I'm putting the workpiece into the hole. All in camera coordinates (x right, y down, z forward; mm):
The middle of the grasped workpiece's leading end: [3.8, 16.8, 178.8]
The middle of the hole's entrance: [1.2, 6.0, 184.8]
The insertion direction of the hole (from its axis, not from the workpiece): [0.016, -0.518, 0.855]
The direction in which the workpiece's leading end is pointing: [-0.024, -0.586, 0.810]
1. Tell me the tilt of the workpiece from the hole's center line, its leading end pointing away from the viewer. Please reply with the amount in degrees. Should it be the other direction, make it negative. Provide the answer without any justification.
-5
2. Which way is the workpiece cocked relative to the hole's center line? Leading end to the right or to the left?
left
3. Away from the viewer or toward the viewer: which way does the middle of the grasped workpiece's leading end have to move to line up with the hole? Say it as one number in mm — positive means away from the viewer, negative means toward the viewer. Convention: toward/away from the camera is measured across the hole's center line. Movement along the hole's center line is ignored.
-6.2
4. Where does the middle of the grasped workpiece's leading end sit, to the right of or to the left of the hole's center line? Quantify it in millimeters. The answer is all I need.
right, 2.8 mm
